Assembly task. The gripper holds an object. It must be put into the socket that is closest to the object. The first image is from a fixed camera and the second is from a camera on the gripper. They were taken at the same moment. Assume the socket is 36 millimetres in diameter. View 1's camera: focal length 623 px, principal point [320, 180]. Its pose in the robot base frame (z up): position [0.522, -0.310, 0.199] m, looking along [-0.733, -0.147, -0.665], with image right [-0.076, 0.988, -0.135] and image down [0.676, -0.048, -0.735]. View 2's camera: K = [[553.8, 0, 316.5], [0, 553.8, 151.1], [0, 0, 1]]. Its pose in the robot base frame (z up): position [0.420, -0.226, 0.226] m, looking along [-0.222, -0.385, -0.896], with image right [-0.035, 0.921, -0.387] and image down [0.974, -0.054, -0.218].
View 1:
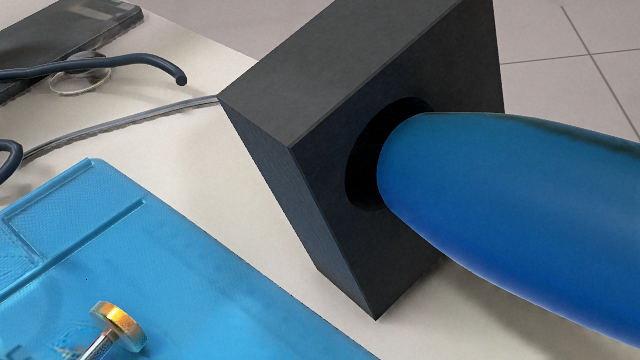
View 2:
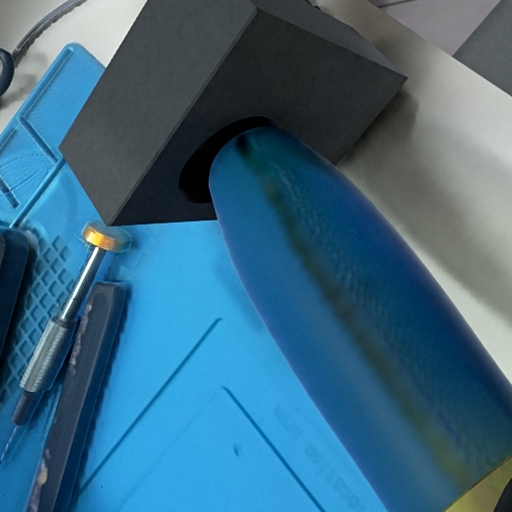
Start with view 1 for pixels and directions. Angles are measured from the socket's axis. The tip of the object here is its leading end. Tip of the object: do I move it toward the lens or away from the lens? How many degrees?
Toward the lens, 11°
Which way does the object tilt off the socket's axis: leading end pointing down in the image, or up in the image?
down
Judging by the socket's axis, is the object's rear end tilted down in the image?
no
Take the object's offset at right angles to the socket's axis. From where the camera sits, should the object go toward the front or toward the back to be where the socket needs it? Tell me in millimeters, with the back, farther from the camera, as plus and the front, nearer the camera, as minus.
-4.8 mm
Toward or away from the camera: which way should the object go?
Toward the camera
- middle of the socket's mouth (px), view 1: [392, 156]
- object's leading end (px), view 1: [411, 162]
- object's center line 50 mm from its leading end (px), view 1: [565, 218]
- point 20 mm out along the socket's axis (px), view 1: [445, 189]
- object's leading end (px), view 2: [251, 162]
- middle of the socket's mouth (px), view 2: [231, 161]
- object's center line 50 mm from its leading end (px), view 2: [336, 283]
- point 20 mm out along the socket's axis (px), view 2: [268, 208]
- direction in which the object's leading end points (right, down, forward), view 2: [-0.50, -0.60, 0.62]
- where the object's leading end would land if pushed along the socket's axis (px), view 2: [245, 154]
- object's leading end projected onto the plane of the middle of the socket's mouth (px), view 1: [403, 157]
